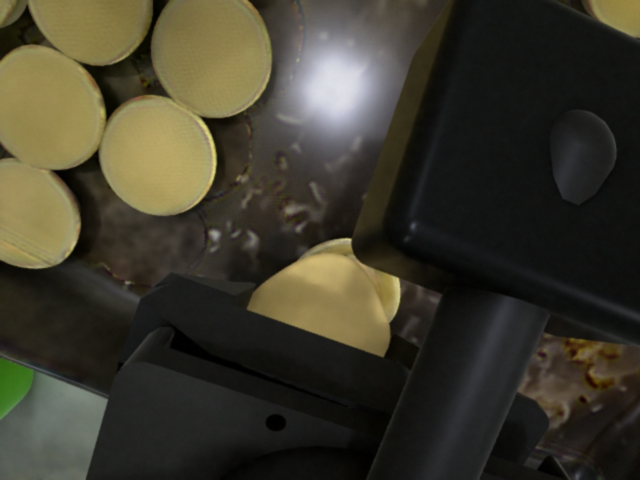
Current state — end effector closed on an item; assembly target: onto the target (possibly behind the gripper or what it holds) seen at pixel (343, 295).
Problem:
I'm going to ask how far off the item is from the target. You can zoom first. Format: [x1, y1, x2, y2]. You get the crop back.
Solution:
[180, 150, 480, 450]
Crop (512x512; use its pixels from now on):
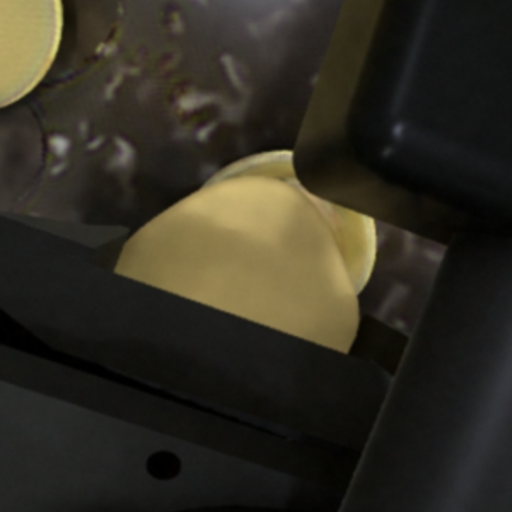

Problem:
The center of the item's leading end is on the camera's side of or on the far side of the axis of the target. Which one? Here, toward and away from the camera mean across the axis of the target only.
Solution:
Far side

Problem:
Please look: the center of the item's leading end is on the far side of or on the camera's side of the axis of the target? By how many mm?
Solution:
11 mm to the far side

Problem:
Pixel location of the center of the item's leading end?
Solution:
(239, 294)

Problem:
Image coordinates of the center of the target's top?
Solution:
(278, 247)

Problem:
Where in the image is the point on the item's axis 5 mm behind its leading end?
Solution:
(238, 303)

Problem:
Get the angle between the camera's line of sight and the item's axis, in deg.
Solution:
28.8

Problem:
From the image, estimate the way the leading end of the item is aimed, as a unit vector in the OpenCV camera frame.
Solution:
[0.01, -0.29, 0.96]

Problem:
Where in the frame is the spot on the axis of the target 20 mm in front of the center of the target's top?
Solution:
(281, 277)

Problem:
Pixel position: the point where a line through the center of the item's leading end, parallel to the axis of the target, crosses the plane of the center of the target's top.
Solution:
(239, 286)

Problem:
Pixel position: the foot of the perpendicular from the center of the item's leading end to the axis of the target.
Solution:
(279, 254)
